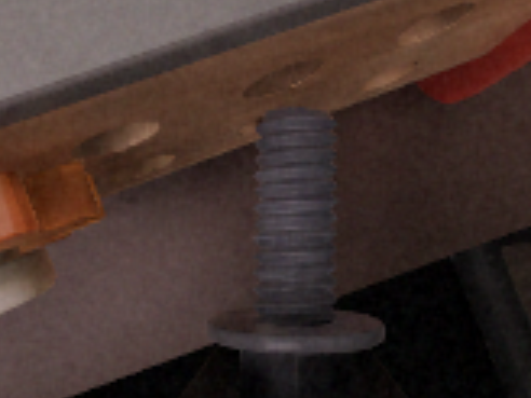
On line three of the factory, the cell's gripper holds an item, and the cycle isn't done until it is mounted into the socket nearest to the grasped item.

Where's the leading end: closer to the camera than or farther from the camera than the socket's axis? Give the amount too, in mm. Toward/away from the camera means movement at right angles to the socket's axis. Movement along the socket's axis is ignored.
Can't tell exactly from this view: somewhere between 8 mm closer and 3 mm farther. I'd look again from closer, or from another side.
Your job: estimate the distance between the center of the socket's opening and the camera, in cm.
11.3 cm
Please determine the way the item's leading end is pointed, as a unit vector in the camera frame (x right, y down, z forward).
[0.02, -0.99, 0.13]
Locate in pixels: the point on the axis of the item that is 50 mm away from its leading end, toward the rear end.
(296, 384)
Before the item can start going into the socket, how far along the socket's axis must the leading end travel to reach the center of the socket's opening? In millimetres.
9 mm
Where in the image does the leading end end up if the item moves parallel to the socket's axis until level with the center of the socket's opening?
(282, 75)
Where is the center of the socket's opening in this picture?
(283, 79)
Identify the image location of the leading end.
(299, 114)
